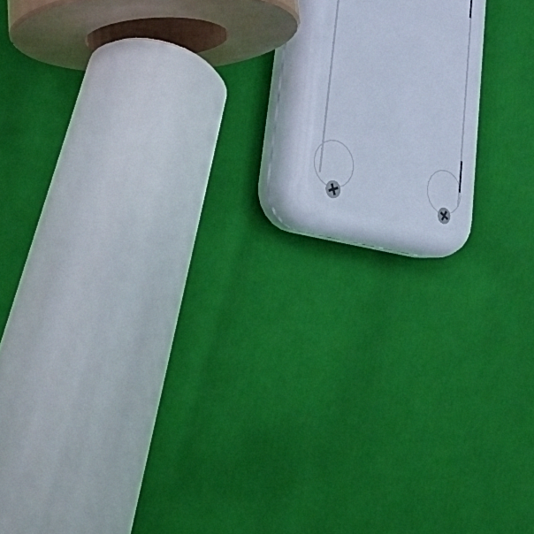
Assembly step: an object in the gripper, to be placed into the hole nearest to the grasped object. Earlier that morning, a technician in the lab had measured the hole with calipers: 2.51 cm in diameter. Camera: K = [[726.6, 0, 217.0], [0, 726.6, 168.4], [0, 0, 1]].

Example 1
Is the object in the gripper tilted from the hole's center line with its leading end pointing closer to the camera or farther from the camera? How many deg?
farther, 17°
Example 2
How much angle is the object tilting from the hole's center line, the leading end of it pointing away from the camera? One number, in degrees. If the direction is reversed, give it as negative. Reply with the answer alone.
17
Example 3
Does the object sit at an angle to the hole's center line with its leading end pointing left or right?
right
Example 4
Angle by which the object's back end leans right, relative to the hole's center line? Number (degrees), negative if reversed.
-16
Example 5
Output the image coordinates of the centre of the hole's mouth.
(157,39)
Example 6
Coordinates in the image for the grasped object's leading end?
(160,74)
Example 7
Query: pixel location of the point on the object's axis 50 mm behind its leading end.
(82,360)
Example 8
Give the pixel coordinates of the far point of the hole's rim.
(158,58)
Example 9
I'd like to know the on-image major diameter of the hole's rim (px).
144 px
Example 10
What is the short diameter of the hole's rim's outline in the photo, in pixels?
40 px
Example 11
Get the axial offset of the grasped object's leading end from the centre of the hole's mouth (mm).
6.2 mm
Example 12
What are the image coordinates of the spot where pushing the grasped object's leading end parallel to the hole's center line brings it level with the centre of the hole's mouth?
(158,39)
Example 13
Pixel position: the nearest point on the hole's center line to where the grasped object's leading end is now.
(159,74)
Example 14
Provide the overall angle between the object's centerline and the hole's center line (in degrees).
24°
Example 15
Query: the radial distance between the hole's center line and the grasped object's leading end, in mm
0.2 mm
